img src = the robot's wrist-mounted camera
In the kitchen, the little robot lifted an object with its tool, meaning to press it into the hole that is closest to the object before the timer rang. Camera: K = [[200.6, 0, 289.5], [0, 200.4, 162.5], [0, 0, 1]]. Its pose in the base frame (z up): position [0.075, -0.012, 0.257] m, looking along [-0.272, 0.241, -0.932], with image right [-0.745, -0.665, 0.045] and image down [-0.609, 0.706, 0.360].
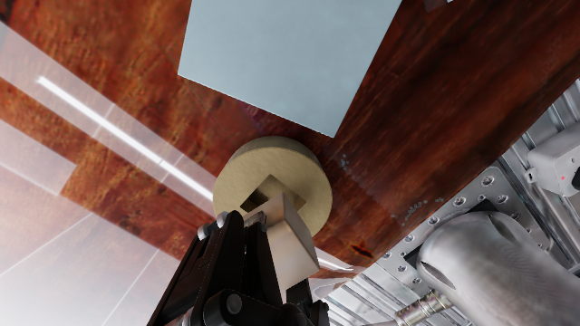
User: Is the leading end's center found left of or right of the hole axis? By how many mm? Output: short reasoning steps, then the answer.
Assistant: Leading end at (275, 224), hole at (273, 204)
Gap along the axis ≈ 26.4 mm
Pushed straight in, it lands at (275, 210)
Its miss has a component of 2.7 px right
Scale that way ≈ 0.83 px/mm
Offset = 2.7 / 0.83 = 3.3 mm
So: 3.3 mm right
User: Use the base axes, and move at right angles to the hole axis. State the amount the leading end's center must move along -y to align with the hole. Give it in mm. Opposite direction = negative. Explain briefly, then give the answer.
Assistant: Move right ≈ -3.2 mm, along [-0.79, -0.61, 0.00]
Move farther from the camera ≈ -8.8 mm, along [-0.61, 0.79, 0.00]
y: -3.2 × -0.61 + -8.8 × 0.79 = -5.0 mm
So: 5.0
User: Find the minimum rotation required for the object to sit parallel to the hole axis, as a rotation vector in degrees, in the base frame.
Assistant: [-7, -5, 0]
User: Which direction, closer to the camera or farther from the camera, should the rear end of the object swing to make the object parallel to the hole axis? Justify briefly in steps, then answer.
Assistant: If it were straight, the object would be seen about 38° from end-on
It's seen about 30° from end-on
Its rear end leans 38 - 30 = 8° closer to the camera, so its leading end points farther from the camera
So: farther
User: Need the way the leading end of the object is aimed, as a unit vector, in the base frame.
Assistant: [-0.09, 0.12, -0.99]
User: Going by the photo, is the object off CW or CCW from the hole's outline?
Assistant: It's off 17° CW.
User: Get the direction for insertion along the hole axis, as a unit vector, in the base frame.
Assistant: [0.00, 0.00, -1.00]
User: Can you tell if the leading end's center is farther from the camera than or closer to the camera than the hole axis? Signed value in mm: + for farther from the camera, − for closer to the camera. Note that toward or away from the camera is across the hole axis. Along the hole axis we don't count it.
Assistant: 8.8
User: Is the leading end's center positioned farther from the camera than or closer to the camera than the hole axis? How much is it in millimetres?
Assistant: 8.8 mm farther
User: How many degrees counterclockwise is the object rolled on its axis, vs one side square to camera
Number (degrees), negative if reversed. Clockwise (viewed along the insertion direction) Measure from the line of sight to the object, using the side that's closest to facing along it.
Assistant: 34
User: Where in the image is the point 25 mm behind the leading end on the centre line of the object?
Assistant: (274, 238)
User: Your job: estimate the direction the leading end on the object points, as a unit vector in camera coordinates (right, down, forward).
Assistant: [-0.06, -0.22, 0.97]
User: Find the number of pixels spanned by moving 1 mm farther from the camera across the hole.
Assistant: 0.7
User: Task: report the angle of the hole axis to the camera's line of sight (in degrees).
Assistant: 33
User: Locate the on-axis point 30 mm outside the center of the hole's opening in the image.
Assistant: (272, 220)
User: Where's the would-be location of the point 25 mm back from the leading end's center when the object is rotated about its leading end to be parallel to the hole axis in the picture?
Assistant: (274, 241)
